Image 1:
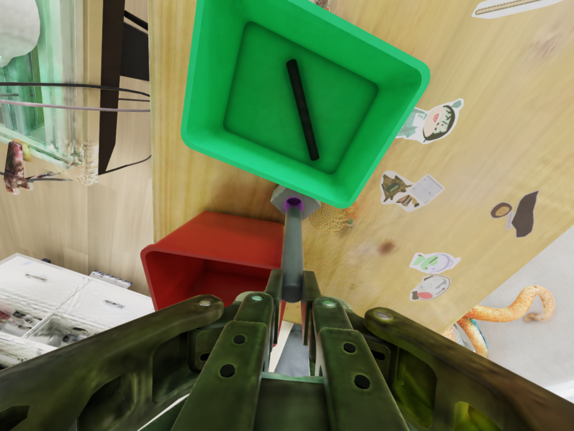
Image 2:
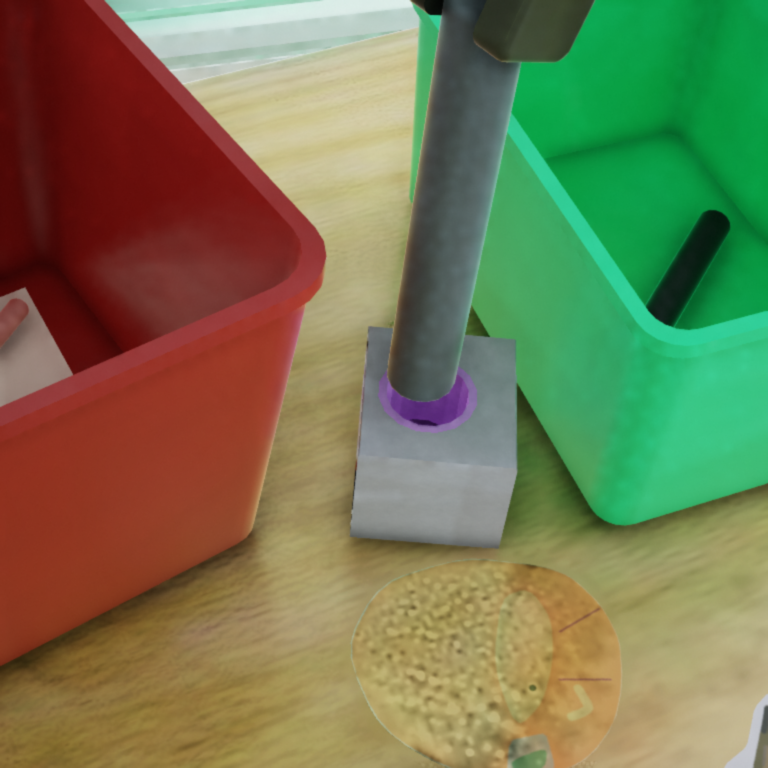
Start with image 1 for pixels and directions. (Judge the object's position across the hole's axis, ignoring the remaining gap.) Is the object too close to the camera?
No.
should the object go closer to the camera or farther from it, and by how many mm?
closer to the camera, 3.8 mm
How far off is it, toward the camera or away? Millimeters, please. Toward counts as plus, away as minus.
-3.8 mm
